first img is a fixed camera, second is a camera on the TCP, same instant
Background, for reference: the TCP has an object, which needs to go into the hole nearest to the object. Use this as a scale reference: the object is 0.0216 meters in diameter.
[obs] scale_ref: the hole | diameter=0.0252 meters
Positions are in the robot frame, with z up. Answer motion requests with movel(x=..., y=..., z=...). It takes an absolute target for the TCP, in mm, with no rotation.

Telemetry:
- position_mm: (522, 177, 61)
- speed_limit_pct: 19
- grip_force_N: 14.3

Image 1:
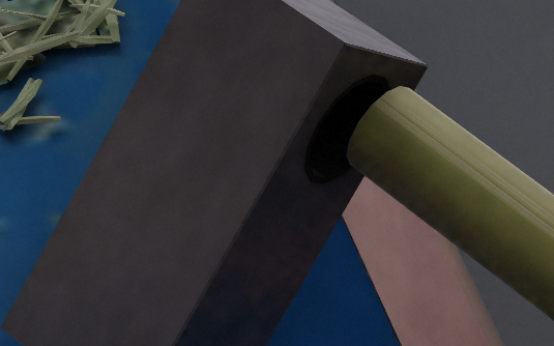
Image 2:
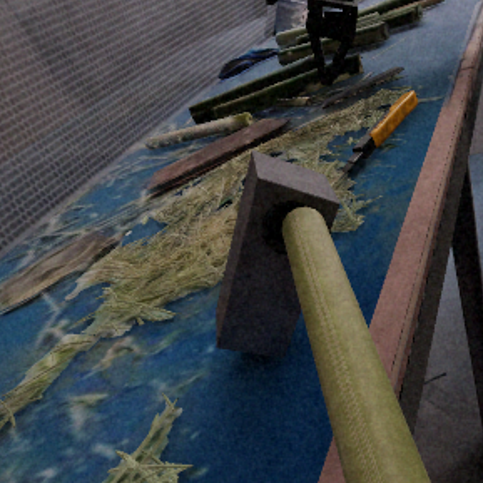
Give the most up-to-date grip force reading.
14.3 N
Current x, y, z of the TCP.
(522, 177, 61)
